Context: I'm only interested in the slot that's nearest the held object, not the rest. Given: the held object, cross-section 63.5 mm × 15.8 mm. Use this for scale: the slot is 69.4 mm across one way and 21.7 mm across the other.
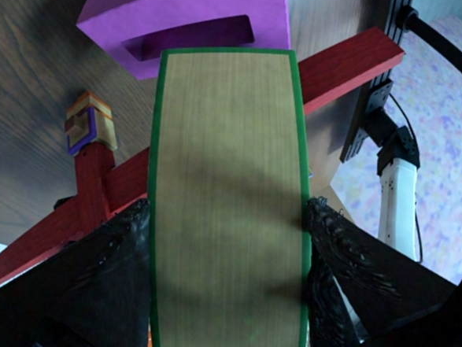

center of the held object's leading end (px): (228, 55)
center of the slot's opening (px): (184, 39)
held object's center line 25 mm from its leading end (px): (228, 100)
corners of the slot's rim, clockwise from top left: (118, 42), (248, 14), (255, 42), (139, 62)
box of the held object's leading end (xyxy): [161, 48, 295, 66]
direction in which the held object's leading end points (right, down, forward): [-0.01, -0.97, 0.22]
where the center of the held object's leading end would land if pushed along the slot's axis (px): (229, 39)
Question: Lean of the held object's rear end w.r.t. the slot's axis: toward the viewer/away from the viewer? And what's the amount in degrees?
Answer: 1 degree toward
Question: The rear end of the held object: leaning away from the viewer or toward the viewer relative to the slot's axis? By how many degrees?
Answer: 1 degree toward
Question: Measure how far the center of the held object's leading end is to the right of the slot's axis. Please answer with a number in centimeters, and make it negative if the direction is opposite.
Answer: 2.25
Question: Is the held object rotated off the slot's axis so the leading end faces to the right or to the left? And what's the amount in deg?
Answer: 1 degree left
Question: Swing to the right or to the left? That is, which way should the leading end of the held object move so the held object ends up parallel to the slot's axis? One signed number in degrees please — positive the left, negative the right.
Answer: -1
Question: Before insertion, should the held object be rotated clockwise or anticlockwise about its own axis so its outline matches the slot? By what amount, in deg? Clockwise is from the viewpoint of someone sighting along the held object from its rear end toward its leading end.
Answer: 14 degrees anticlockwise
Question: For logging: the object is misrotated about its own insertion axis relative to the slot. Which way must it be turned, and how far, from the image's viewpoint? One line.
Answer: counterclockwise 14 degrees
